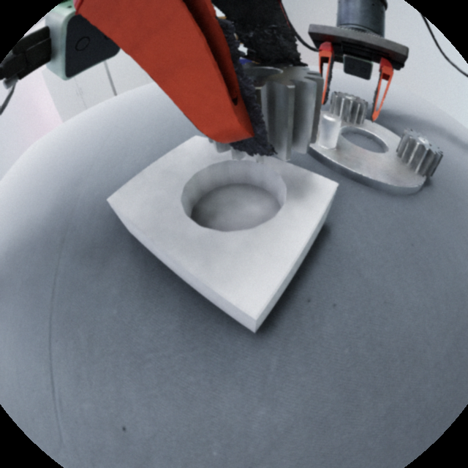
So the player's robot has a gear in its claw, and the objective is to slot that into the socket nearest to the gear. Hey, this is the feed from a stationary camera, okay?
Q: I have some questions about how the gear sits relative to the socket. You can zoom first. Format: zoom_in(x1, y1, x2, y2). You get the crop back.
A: zoom_in(80, 60, 350, 330)
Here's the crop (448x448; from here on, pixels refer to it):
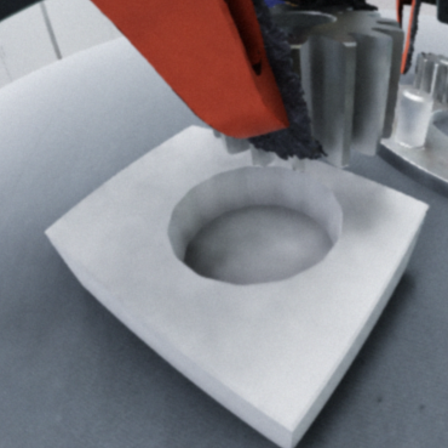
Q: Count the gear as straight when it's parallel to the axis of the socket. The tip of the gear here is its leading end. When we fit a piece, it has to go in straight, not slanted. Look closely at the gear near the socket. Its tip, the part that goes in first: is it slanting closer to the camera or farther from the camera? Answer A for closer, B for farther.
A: B
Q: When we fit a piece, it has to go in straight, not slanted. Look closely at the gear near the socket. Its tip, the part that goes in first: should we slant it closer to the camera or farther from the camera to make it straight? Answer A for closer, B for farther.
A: A
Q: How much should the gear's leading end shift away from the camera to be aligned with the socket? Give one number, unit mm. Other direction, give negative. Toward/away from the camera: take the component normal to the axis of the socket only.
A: -12.5
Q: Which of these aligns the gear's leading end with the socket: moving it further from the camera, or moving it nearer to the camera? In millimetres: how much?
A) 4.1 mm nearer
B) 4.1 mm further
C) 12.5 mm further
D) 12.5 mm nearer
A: D
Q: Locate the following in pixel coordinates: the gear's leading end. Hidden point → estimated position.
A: (302, 118)
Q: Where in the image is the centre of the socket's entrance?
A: (253, 213)
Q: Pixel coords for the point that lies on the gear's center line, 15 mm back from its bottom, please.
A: (299, 61)
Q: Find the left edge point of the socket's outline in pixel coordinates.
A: (169, 219)
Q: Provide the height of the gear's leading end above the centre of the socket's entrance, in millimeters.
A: 19.1
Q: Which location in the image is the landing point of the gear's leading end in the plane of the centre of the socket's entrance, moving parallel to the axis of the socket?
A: (302, 182)
